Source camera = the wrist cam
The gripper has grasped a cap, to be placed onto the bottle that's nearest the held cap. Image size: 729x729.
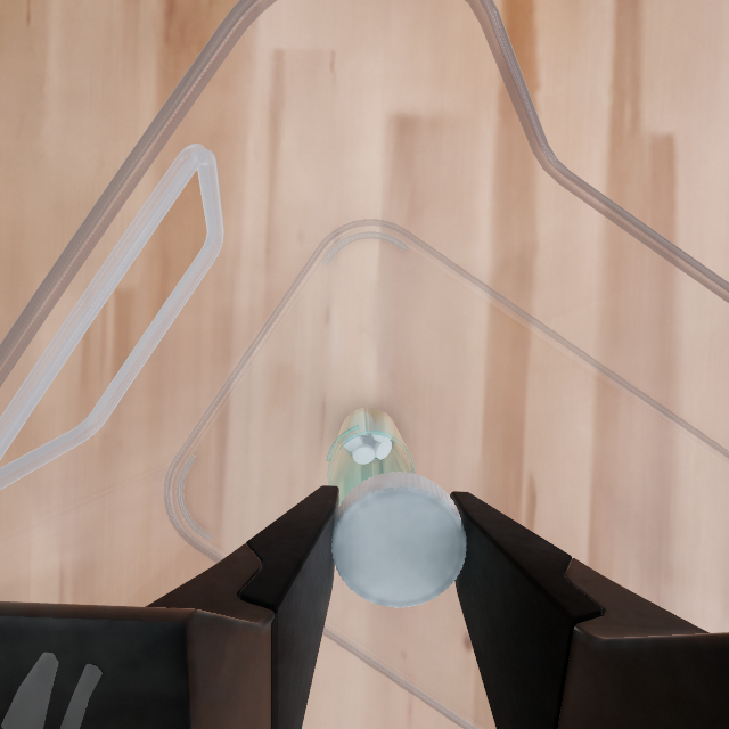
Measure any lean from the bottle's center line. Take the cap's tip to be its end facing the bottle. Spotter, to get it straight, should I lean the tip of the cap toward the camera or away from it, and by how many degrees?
Away from the camera, 10°

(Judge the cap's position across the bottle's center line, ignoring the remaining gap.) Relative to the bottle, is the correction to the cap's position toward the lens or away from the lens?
Toward the lens

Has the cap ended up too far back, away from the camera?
Yes

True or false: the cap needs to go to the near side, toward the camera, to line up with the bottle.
True

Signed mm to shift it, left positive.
3.9 mm
